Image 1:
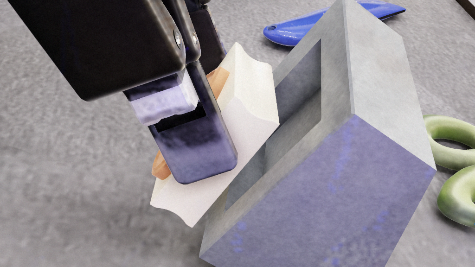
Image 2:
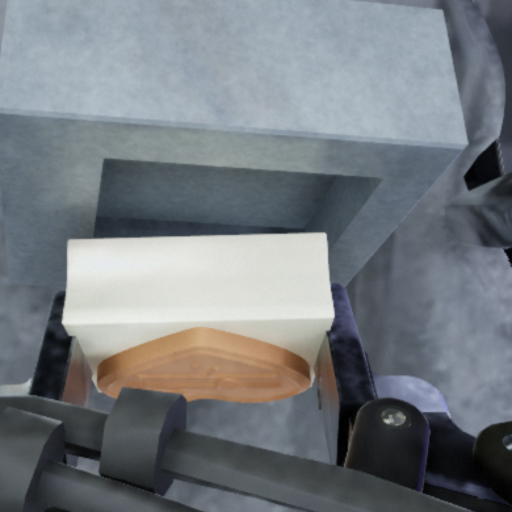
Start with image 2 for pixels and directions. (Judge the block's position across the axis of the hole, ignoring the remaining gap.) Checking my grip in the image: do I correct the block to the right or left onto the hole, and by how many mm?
Right, 4.7 mm
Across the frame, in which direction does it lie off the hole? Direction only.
left
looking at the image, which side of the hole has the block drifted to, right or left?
left
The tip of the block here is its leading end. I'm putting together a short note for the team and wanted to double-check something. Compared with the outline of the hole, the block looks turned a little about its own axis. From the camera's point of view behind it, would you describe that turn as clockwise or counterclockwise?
Counterclockwise
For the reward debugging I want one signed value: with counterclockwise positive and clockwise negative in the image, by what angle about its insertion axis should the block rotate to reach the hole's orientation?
-11°
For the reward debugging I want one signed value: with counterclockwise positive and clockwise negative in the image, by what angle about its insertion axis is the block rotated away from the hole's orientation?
11°
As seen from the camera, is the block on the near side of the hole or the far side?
far
